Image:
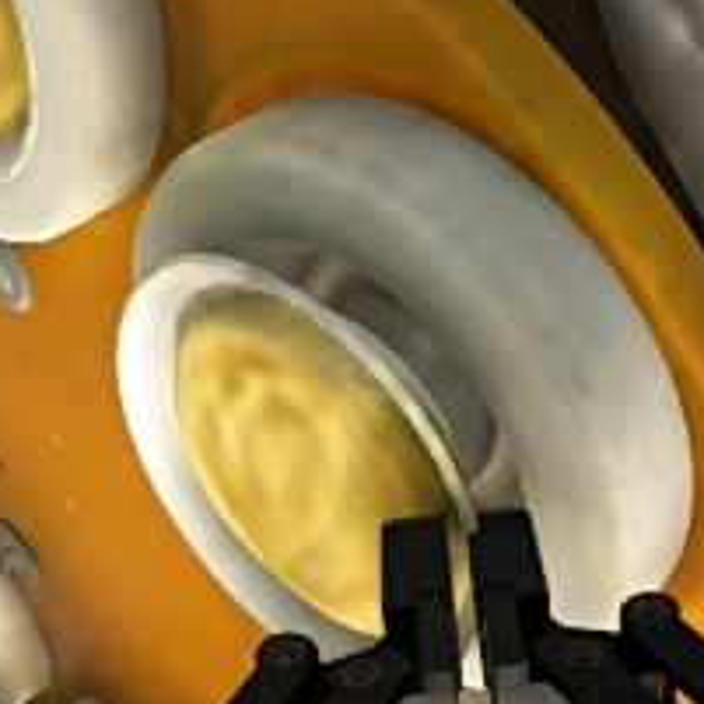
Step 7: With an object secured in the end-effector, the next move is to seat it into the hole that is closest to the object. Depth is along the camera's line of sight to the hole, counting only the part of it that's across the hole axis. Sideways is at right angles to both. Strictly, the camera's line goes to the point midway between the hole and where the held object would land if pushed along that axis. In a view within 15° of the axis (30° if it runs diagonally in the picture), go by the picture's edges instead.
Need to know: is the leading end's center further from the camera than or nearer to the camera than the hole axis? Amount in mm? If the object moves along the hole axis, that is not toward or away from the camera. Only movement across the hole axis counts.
nearer, 4.6 mm
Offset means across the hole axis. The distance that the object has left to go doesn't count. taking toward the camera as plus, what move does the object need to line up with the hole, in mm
-4.6 mm
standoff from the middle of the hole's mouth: 2.4 mm
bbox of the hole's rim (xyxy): [199, 244, 527, 620]
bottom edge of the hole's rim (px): [483, 616]
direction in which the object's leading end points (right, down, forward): [0.65, -0.34, 0.68]
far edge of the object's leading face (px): [283, 486]
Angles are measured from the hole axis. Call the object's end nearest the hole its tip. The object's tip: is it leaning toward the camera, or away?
away
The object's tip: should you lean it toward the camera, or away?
toward
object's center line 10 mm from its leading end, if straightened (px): [302, 472]
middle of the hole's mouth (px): [347, 442]
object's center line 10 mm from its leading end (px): [303, 471]
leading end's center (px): [347, 438]
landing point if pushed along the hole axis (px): [358, 430]
